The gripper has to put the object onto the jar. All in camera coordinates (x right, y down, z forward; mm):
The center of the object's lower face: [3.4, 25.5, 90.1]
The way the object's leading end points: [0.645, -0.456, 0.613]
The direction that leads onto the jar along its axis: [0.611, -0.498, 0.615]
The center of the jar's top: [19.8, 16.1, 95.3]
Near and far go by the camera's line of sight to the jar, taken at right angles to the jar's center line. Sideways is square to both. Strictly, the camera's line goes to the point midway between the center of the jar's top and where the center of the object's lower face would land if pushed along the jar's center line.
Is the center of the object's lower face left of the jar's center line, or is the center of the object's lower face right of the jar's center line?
Left

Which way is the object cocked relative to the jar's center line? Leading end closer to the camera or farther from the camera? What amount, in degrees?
Farther, 1°

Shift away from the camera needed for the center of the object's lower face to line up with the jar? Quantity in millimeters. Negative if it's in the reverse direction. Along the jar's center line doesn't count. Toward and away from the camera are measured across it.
-6.1

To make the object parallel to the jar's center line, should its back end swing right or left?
Right
